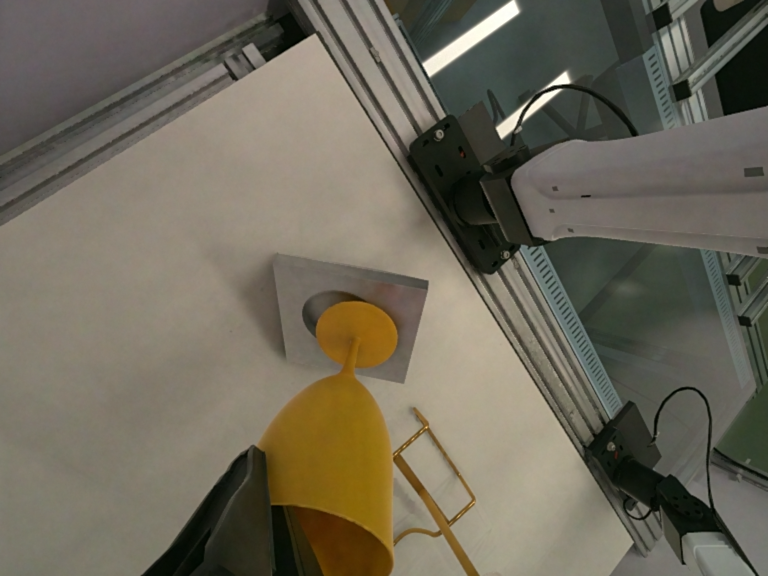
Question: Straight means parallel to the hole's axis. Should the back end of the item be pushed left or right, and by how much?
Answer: Left, 1.6°

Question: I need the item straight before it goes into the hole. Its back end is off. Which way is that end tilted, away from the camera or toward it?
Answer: Toward the camera.

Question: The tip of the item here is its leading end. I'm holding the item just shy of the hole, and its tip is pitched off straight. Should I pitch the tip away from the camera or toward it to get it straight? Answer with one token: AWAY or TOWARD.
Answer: TOWARD

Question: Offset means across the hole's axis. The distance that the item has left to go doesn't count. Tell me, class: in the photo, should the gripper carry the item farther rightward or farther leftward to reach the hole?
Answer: It should carry it farther leftward.
